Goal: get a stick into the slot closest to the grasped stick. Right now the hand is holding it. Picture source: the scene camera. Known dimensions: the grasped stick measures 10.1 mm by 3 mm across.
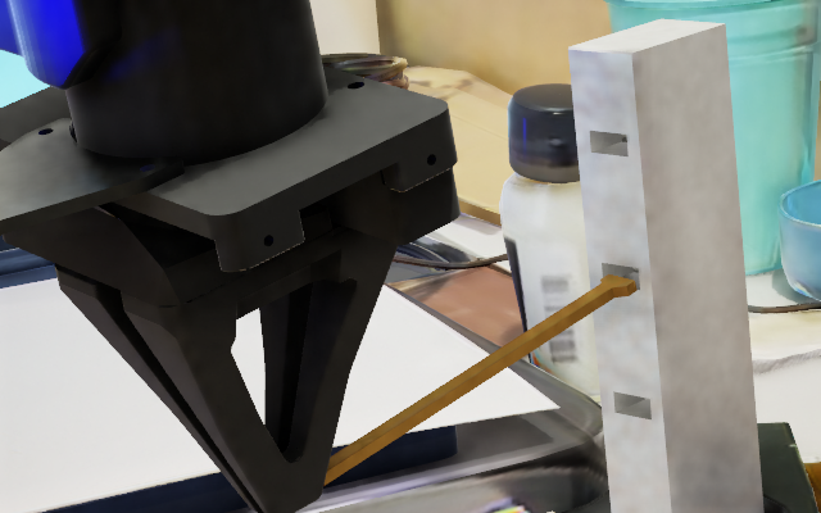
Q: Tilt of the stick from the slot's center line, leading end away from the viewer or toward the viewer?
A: toward
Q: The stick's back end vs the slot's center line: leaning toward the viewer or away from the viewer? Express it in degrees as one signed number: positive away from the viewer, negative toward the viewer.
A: 10
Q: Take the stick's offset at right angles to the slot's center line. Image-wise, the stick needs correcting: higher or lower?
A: Higher
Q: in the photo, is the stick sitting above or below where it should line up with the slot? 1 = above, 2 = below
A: 2
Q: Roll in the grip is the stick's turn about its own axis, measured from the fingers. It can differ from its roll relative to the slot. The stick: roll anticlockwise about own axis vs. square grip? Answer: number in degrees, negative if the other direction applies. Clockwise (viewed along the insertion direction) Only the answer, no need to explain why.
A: 4
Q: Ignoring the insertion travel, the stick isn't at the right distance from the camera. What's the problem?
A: It's too close to the camera.
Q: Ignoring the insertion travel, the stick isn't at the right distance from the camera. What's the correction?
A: Move it farther from the camera.
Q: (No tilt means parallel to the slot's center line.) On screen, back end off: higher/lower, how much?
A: Lower, 10°
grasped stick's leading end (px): (623, 282)
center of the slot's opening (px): (620, 276)
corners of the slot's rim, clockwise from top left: (601, 262), (638, 268), (640, 290), (603, 284)
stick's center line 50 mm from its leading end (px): (482, 372)
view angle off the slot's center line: 45°
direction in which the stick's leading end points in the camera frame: [0.74, -0.45, 0.51]
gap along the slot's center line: 0.31 cm
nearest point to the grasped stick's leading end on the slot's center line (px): (612, 279)
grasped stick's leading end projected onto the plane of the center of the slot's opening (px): (631, 279)
